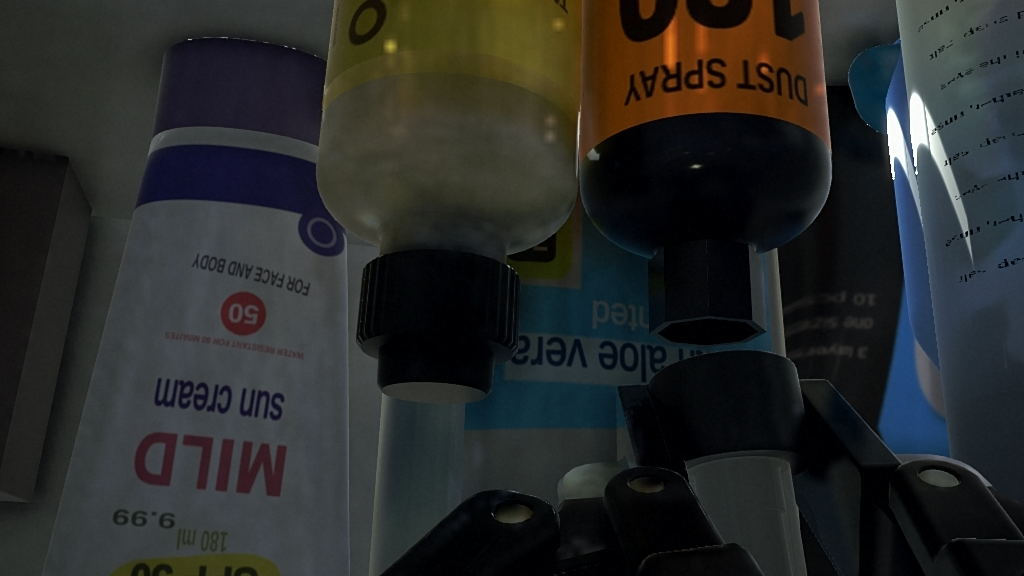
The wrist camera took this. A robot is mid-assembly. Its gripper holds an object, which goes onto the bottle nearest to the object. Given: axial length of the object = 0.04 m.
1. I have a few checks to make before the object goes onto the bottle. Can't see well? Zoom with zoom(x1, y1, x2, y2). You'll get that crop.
zoom(460, 236, 800, 576)
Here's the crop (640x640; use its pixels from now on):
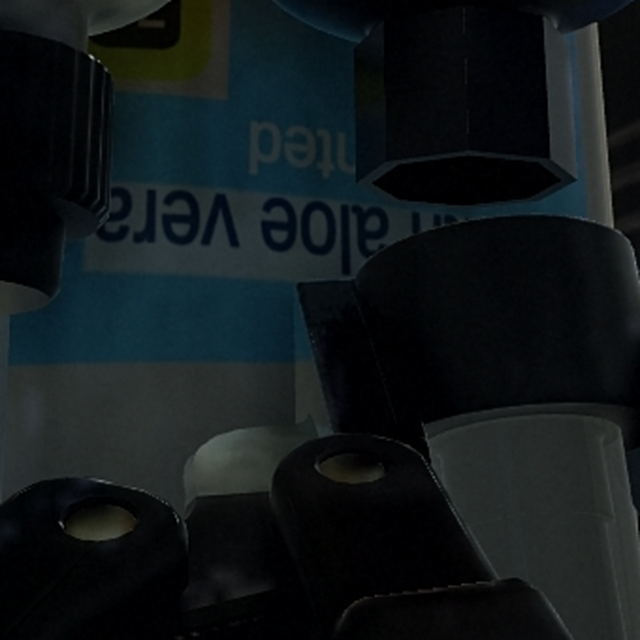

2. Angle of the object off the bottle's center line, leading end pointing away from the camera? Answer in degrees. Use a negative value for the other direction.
8

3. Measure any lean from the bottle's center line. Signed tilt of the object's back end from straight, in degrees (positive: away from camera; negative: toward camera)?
-8°

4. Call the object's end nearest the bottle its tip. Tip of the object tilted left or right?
Left
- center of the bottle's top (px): (465, 182)
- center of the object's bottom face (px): (490, 265)
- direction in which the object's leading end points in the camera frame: [-0.04, -0.89, 0.46]
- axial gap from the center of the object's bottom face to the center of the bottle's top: 8.2 mm
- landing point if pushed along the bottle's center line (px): (487, 182)
